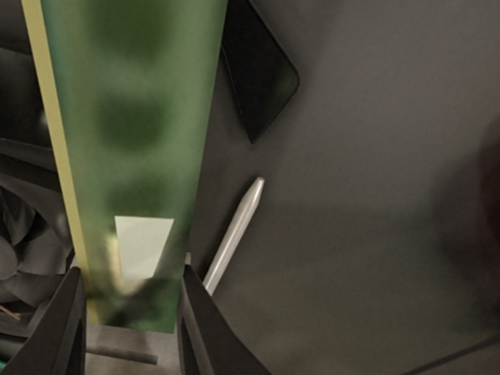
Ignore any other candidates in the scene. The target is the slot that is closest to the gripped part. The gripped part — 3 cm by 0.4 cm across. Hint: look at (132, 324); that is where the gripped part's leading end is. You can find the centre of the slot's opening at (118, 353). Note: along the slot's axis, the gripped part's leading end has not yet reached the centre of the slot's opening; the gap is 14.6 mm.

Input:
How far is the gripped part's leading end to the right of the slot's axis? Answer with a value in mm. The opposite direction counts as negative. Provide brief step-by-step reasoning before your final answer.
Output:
Leading end at (132, 324), slot at (118, 353)
Gap along the axis ≈ 14.6 mm
Pushed straight in, it lands at (129, 347)
Its miss has a component of 9.6 px right
Scale that way ≈ 2.57 px/mm
Offset = 9.6 / 2.57 = 3.7 mm
Answer: 3.7
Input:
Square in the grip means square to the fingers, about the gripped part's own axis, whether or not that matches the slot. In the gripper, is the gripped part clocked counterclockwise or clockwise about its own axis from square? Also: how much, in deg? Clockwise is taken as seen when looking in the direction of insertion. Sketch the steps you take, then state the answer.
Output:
Across its leading end, its midline runs from (91, 319) to (174, 329)
Square in the fingers, that would run from (90, 325) to (174, 323)
So it's rolled about 10° clockwise
Answer: Clockwise, 10 degrees
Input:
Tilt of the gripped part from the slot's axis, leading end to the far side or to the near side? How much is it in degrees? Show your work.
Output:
If it were straight, the gripped part would be seen about 37° from end-on
It's seen about 31° from end-on
Its back end leans 37 - 31 = 6° to the near side, so its leading end points to the far side
Answer: Far side, 6 degrees
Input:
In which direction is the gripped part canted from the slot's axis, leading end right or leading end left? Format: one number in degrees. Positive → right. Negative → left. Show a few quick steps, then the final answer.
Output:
Leading end at (132, 324)
50 mm back along its center line: (129, 218)
If it were straight, that would be at (150, 206)
The difference has a component of 19.0 px left
At about 4.01 px/mm, that's 19.0 / 4.01 = 4.7 mm
Its back end leans asin(4.7 / 50) = 5° that way, so its leading end points right
Answer: 5
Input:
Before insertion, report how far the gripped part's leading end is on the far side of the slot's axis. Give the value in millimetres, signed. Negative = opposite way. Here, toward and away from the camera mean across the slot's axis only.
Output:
3.7
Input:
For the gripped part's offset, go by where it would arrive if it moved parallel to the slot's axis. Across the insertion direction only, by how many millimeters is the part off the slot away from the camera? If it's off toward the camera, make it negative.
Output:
+3.7 mm
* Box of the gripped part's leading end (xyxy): [90, 315, 174, 334]
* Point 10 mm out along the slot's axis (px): (120, 338)
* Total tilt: 8 degrees
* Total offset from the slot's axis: 5.3 mm
